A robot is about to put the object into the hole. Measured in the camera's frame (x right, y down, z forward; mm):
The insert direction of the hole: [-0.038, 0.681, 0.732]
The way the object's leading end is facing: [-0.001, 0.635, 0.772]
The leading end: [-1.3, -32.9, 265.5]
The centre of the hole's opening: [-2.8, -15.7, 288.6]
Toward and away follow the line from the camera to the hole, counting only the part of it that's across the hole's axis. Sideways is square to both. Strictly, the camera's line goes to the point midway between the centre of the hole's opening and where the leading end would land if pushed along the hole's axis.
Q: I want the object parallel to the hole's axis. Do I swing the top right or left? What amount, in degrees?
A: right, 2°
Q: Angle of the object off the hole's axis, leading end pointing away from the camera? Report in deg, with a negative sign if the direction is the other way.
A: 4
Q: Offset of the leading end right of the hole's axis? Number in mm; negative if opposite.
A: 0.5
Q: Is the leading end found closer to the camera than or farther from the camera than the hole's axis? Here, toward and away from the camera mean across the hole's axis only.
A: closer
